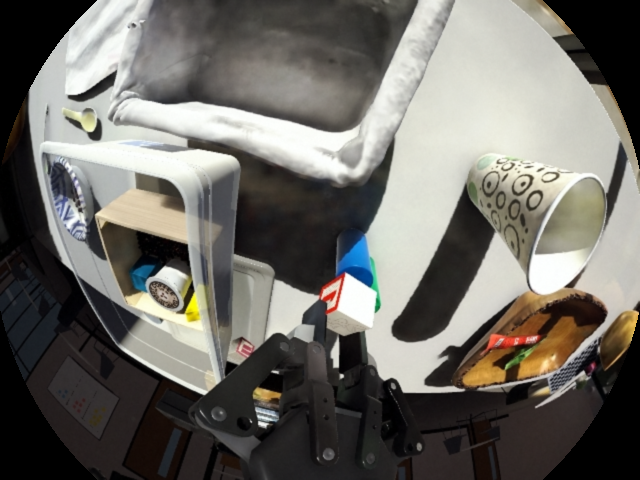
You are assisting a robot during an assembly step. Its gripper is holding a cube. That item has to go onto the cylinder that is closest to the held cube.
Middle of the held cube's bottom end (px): [349, 289]
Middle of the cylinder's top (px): [354, 281]
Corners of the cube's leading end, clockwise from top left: [322, 287], [345, 271], [377, 291], [351, 304]
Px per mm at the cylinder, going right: 1.3
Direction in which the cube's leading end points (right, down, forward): [0.25, -0.67, 0.70]
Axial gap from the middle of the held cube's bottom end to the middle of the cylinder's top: 8 mm
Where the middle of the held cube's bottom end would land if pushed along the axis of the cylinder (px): [349, 283]
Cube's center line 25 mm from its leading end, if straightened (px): [349, 314]
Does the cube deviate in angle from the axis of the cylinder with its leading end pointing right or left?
Right
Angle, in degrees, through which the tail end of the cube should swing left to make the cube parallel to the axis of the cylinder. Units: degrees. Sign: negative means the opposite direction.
-10
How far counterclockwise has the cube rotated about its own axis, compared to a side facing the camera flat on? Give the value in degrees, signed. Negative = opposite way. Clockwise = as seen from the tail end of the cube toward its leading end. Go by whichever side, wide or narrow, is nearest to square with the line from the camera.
-33
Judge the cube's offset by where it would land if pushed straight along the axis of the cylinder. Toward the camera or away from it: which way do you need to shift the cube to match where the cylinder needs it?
Toward
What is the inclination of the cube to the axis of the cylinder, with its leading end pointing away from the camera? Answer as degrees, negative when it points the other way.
-12
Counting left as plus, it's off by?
4 mm
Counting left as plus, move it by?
-4 mm
